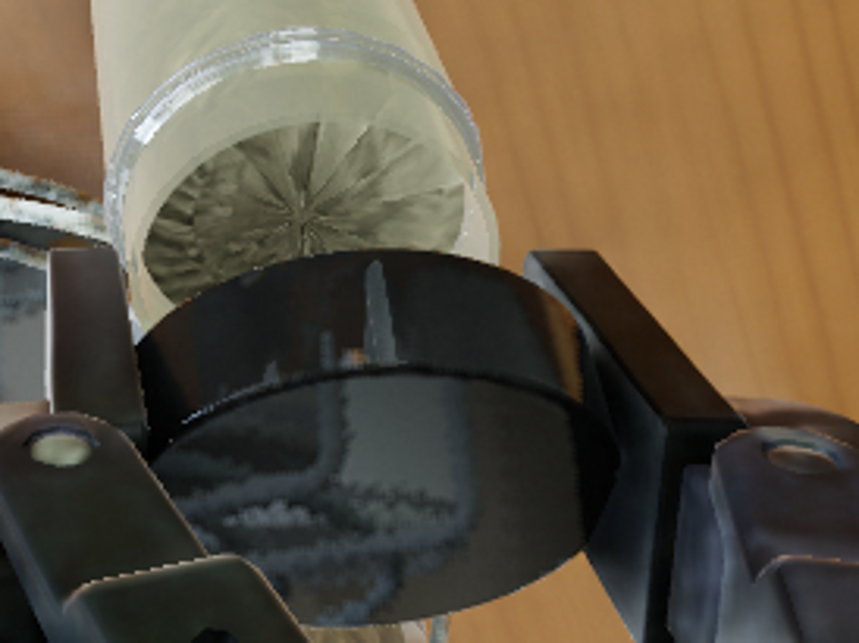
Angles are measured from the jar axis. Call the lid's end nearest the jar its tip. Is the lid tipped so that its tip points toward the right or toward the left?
Its tip points toward the right.

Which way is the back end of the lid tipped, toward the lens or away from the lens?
Away from the lens

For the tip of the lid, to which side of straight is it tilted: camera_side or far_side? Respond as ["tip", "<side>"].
["tip", "camera_side"]

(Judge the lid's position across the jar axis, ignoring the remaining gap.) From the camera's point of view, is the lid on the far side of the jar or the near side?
The near side

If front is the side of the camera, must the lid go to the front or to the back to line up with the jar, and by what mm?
To the back, 2.2 mm.
